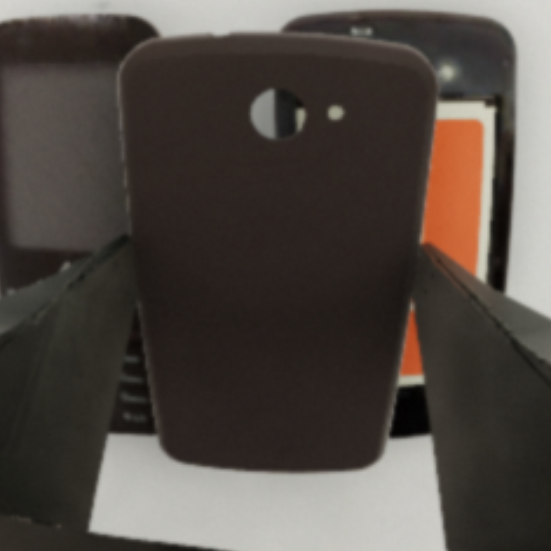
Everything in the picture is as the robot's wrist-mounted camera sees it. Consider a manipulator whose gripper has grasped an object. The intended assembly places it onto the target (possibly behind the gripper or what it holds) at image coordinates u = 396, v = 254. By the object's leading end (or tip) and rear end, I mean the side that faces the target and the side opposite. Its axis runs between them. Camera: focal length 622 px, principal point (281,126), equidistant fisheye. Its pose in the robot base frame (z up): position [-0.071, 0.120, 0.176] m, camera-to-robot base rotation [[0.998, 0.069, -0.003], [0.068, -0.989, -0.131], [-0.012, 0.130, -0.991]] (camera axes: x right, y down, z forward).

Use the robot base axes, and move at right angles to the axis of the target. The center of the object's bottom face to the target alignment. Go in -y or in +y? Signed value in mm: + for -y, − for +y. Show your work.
Move right ≈ 34.0 mm, along [0.96, 0.28, 0.00]
Move away from the camera ≈ 3.0 mm, along [0.28, -0.96, 0.00]
y: 34.0 × 0.28 + 3.0 × -0.96 = 6.6 mm
Final answer: -6.6

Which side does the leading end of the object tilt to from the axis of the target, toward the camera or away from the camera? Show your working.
Leading end at (274,295)
10 mm back along its center line: (272,319)
If it were straight, that would be at (273,311)
The difference has a component of 8.1 px away from the camera
At about 3.8 px/mm, that's 8.1 / 3.8 = 2.1 mm
Its rear end leans asin(2.1 / 10) = 12° that way, so its leading end points toward the camera
Final answer: Toward

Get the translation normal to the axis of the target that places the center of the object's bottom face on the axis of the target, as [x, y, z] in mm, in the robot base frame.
[33.5, 6.8, 0.0]

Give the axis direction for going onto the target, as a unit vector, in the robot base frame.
[0.00, 0.00, -1.00]

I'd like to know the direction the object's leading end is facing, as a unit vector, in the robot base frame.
[0.00, 0.22, -0.98]

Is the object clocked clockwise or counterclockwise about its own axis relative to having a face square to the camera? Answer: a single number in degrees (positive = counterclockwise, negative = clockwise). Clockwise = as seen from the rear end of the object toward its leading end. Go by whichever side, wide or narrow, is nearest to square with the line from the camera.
2

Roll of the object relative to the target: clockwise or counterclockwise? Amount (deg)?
Clockwise, 2°

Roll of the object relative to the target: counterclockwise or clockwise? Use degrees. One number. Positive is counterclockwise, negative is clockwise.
-2

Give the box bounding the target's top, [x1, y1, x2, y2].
[295, 96, 497, 391]

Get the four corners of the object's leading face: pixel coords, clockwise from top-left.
(119,30), (439,37), (380,461), (163,453)

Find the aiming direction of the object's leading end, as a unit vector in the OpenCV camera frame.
[0.03, -0.35, 0.94]

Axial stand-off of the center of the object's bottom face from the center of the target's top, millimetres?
17.8 mm

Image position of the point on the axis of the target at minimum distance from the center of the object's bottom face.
(408,277)

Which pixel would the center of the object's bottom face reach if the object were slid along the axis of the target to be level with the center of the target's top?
(275,270)
